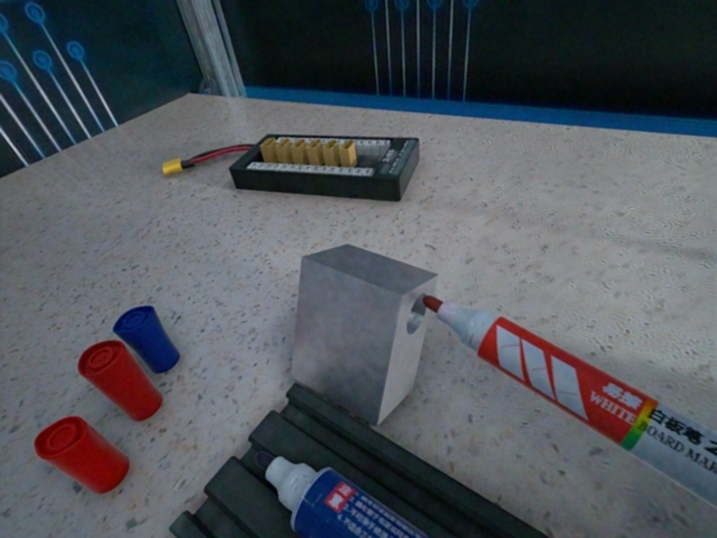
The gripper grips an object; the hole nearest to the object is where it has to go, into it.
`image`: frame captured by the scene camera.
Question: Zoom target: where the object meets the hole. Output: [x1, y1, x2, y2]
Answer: [380, 170, 620, 410]
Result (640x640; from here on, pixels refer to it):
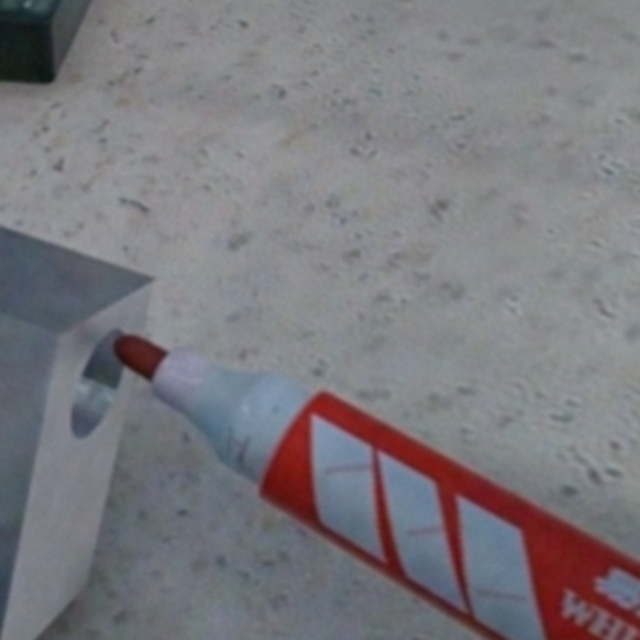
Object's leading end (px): [114, 340]
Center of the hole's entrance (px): [99, 384]
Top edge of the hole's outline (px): [120, 329]
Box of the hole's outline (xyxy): [70, 328, 126, 438]
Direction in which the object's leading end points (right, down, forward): [-0.72, -0.43, 0.55]
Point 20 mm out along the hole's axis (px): [239, 440]
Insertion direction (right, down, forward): [-0.82, -0.30, 0.49]
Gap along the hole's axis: 1.4 mm
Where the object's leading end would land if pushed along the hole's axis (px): [105, 337]
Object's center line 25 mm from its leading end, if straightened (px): [300, 410]

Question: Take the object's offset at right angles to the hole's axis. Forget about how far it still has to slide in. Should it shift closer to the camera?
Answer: No

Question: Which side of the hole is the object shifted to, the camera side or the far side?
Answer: The camera side, 4.6 mm.

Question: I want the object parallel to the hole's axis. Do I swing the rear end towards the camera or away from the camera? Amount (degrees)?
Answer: 4° away

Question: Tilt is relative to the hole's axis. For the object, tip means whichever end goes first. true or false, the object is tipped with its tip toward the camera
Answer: false
